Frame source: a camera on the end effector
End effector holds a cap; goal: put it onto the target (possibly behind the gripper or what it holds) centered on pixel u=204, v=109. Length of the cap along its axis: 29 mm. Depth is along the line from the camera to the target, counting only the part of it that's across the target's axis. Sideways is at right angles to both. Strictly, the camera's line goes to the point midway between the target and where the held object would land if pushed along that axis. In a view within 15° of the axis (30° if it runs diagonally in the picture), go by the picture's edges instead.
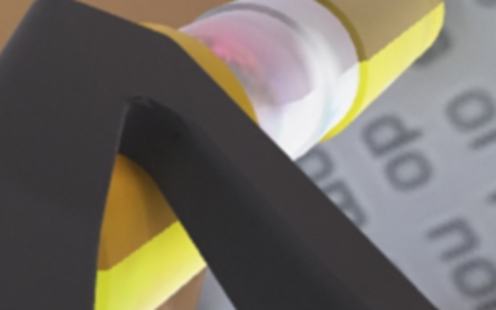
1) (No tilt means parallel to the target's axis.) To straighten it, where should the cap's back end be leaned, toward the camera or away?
It should be leaned toward the camera.
